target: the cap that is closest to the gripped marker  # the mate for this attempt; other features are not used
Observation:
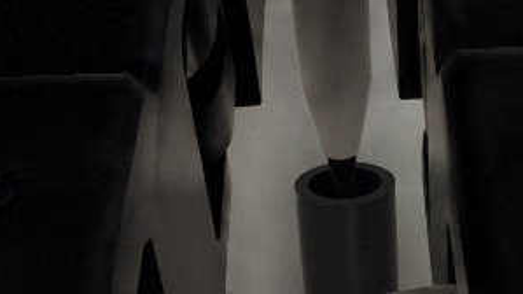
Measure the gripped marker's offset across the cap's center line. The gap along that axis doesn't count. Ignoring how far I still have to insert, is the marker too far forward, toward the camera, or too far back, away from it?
It's too far forward.
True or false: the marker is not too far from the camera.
True
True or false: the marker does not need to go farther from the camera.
False
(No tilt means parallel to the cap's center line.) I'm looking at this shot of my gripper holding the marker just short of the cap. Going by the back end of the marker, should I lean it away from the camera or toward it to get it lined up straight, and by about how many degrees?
Away from the camera, 15°
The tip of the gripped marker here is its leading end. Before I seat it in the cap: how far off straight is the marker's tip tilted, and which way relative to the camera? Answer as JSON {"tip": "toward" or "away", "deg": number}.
{"tip": "away", "deg": 15}
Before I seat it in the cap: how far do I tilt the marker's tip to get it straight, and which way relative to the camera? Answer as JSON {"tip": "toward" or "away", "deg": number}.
{"tip": "toward", "deg": 15}
